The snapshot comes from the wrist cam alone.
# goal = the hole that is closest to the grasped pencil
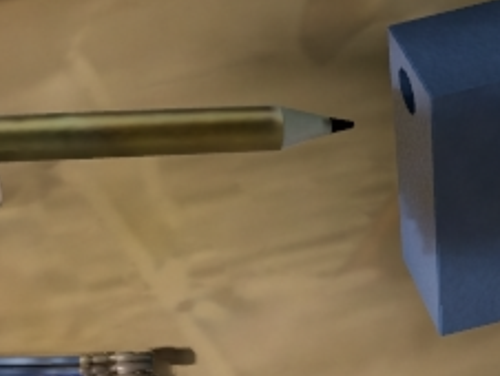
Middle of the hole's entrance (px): (406, 91)
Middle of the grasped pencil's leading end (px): (355, 124)
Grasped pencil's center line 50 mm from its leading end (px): (86, 135)
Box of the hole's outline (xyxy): [398, 67, 415, 115]
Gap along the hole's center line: 12.0 mm
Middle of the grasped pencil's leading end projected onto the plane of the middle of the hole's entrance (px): (417, 109)

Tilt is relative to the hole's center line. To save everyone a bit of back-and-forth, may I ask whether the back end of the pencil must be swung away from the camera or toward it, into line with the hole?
Away

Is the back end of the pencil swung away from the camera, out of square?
No

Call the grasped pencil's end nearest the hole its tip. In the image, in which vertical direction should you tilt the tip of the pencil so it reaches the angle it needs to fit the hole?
Up
